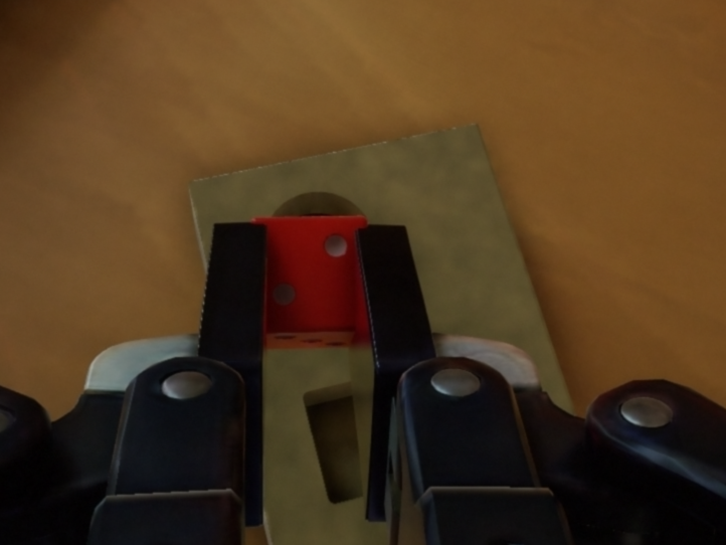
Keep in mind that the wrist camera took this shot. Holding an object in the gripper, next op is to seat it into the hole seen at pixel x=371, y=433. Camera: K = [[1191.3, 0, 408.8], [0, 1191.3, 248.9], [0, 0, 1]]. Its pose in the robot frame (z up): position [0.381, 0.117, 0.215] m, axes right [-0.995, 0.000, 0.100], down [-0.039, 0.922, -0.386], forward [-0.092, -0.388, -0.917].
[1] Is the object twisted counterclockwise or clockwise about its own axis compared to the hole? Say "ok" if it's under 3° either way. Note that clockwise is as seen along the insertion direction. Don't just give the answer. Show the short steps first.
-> Across its bottom, its midline runs from (254, 296) to (363, 294)
Matched to the hole, that would run from (255, 308) to (361, 282)
So it's rolled about 13° clockwise
Answer: clockwise
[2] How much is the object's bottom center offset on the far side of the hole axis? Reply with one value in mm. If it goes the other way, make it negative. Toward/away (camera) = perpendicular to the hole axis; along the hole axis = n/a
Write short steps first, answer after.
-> Bottom at (309, 295), hole at (371, 433)
Gap along the axis ≈ 31.9 mm
Pushed straight in, it lands at (304, 362)
Its miss has a component of 60.2 px away from the camera
Scale that way ≈ 5.85 px/mm
Offset = 60.2 / 5.85 = 10.3 mm
Answer: +10.3
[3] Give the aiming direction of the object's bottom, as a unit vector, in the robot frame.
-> [-0.01, -0.17, -0.99]
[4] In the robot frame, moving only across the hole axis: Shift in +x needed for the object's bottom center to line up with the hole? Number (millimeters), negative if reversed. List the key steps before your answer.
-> Move right ≈ 12.9 mm, along [-0.99, 0.14, 0.00]
Move away from the camera ≈ -10.3 mm, along [-0.14, -0.99, 0.00]
x: 12.9 × -0.99 + -10.3 × -0.14 = -11.3 mm
Answer: -11.3
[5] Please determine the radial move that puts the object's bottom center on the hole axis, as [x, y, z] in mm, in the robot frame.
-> [-11.4, 11.9, 0.0]
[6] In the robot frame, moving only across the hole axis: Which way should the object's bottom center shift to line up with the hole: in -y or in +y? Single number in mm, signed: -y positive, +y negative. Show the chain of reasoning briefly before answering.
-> Move right ≈ 12.9 mm, along [-0.99, 0.14, 0.00]
Move away from the camera ≈ -10.3 mm, along [-0.14, -0.99, 0.00]
y: 12.9 × 0.14 + -10.3 × -0.99 = 12.0 mm
Answer: -12.0
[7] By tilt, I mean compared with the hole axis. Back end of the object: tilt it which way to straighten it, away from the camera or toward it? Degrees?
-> Away from the camera, 10°
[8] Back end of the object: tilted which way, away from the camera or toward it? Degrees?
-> Toward the camera, 10°
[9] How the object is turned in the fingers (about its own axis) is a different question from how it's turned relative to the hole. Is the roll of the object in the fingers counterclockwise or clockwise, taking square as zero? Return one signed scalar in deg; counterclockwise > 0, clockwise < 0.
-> +1
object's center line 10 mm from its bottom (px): (309, 281)
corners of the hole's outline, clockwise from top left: (301, 393), (411, 366), (443, 475), (329, 505)
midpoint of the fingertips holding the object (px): (309, 291)
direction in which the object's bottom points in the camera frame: [-0.09, 0.23, 0.97]
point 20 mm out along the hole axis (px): (381, 401)
